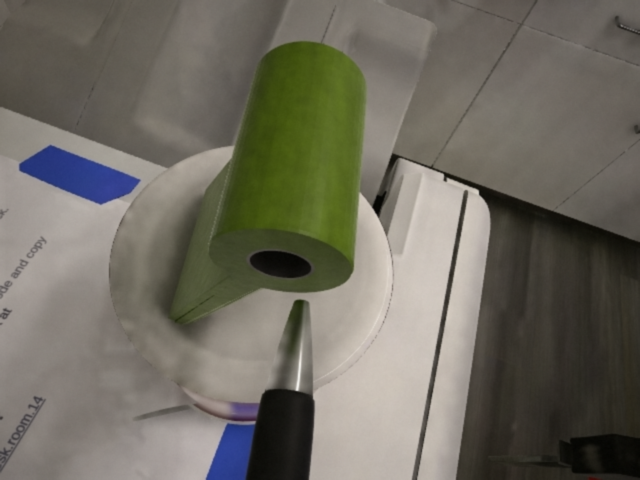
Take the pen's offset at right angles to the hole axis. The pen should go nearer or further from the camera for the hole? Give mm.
Nearer, 11.2 mm.
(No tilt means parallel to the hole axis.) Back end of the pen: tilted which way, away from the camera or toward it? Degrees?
Toward the camera, 4°
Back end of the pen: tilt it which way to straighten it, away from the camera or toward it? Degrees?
Away from the camera, 4°
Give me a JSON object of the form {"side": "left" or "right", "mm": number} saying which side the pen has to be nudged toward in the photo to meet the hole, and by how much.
{"side": "left", "mm": 5.3}
